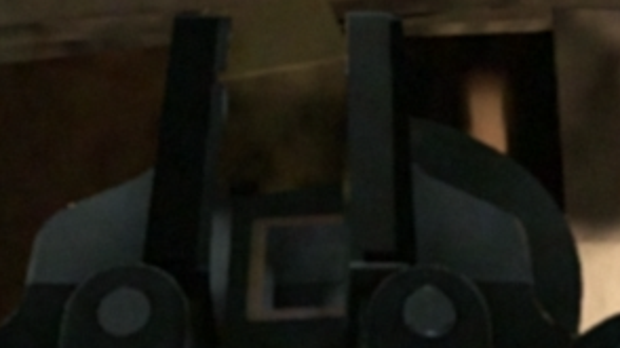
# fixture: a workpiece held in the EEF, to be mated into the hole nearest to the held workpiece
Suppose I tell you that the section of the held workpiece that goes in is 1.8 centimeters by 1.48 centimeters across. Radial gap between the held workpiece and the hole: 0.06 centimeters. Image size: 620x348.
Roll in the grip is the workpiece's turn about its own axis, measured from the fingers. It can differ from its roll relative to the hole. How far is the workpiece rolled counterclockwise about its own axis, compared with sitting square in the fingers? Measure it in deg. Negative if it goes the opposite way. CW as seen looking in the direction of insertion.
14
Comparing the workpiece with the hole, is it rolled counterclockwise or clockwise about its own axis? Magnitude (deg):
14 degrees counterclockwise
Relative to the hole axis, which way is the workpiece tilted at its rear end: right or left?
right
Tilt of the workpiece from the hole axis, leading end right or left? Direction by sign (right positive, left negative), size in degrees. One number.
-6
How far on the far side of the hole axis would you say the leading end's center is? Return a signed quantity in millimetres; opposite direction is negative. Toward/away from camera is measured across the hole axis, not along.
0.6
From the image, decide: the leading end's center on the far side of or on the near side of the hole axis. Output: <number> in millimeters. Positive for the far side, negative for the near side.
0.6
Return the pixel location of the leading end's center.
(277, 154)
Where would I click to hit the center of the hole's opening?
(331, 263)
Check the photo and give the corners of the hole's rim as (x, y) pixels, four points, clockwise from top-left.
(265, 226), (395, 219), (402, 302), (261, 310)
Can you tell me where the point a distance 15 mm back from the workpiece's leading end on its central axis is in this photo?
(280, 62)
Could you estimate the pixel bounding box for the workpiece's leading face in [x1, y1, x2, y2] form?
[201, 111, 356, 201]
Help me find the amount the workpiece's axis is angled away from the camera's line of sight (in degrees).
49
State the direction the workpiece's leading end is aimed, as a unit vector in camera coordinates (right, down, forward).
[-0.06, 0.83, 0.55]
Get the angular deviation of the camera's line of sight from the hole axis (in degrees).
44
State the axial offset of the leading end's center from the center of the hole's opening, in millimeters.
20.6
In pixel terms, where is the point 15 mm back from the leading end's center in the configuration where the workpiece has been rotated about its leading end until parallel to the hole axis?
(266, 62)
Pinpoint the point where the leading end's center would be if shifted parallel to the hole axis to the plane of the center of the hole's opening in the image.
(289, 264)
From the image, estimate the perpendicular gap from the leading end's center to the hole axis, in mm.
5.9
